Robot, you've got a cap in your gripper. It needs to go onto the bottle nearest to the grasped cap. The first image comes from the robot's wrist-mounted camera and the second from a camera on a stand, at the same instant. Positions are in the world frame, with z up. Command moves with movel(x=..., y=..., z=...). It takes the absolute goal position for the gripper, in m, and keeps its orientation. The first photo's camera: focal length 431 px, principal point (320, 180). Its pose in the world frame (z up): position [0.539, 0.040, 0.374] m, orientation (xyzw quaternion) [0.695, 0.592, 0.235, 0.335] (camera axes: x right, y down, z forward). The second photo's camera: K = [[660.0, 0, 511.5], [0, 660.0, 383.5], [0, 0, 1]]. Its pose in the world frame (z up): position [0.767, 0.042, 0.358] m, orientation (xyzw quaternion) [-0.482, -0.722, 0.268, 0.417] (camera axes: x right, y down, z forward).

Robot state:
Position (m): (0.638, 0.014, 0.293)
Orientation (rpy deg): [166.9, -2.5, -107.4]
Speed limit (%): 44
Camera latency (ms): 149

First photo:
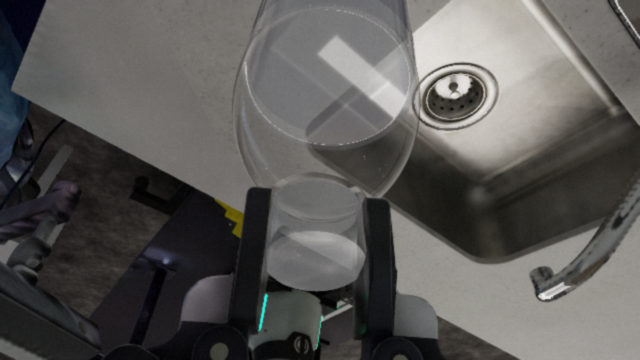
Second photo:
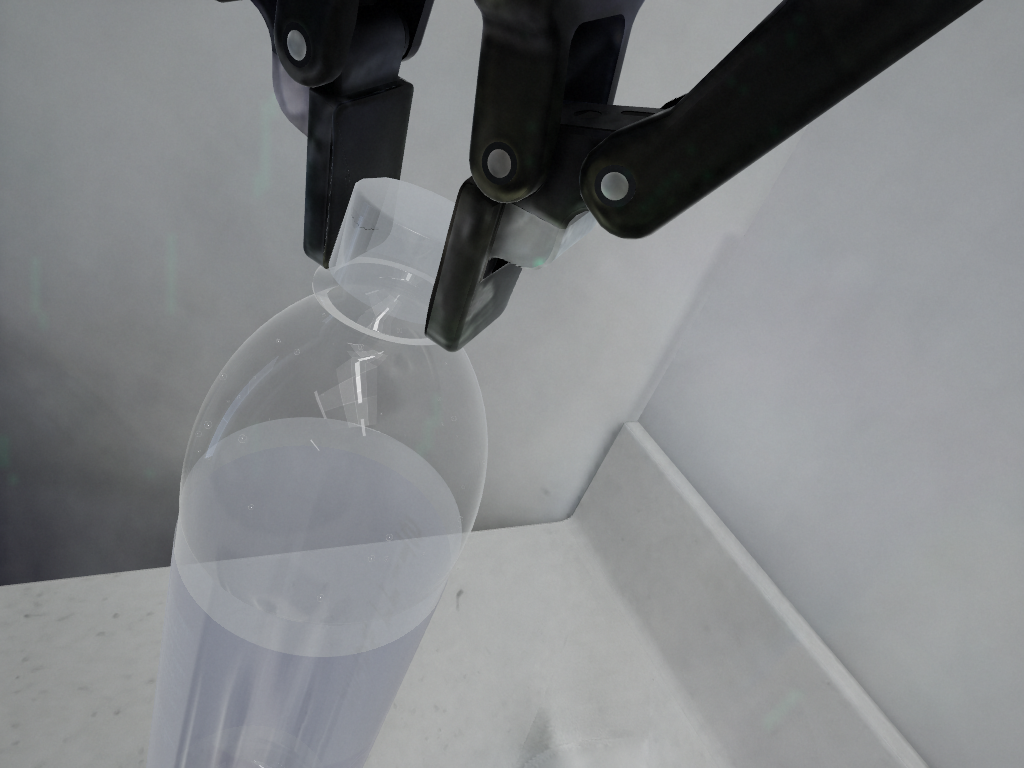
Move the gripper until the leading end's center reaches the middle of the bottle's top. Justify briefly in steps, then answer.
Now at (0.638, 0.014, 0.293)
Move by (0.001, 0.000, -0.002)
x: 0.638 + 0.001 = 0.639
y: 0.014 + 0.000 = 0.014
z: 0.293 - 0.002 = 0.291
Final answer: movel(x=0.639, y=0.014, z=0.291)

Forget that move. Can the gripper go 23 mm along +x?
movel(x=0.661, y=0.014, z=0.293)
